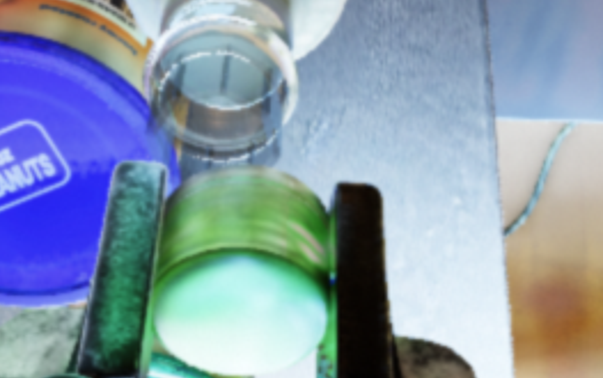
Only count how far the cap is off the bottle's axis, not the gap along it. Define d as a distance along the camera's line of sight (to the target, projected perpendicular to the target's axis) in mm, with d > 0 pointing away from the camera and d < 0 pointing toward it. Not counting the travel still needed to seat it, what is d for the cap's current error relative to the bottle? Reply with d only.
9
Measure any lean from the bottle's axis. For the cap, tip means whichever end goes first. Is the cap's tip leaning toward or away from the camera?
It's leaning toward the camera.
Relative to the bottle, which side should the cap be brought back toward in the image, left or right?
Left
